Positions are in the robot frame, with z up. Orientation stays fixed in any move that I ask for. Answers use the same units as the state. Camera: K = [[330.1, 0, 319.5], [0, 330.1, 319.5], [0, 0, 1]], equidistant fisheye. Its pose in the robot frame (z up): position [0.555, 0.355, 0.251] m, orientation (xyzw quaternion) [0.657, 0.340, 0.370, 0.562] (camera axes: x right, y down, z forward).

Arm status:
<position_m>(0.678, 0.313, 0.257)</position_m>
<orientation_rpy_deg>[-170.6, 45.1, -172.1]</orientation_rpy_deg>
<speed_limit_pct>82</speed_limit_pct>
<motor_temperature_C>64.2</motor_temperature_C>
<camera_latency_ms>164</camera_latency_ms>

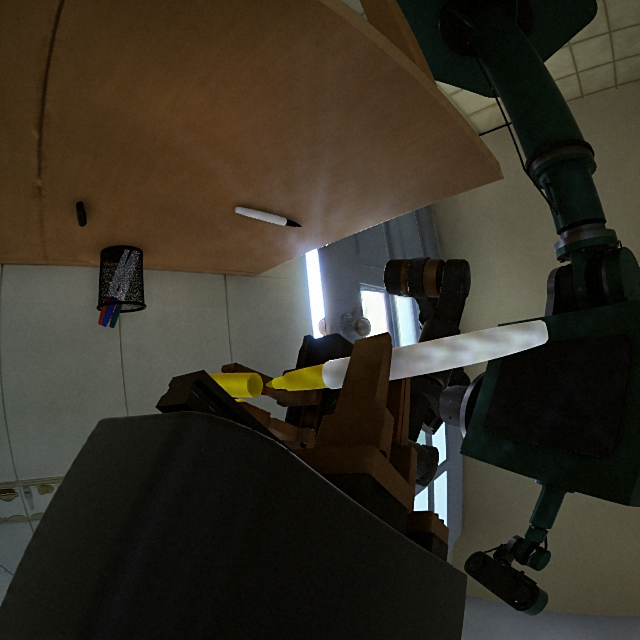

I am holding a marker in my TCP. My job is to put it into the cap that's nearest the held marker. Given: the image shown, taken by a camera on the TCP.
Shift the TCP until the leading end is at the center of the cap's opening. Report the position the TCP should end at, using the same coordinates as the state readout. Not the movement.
(0.687, 0.298, 0.258)

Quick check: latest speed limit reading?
82%

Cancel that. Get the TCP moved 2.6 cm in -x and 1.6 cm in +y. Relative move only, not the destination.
(-0.026, 0.016, 0.000)
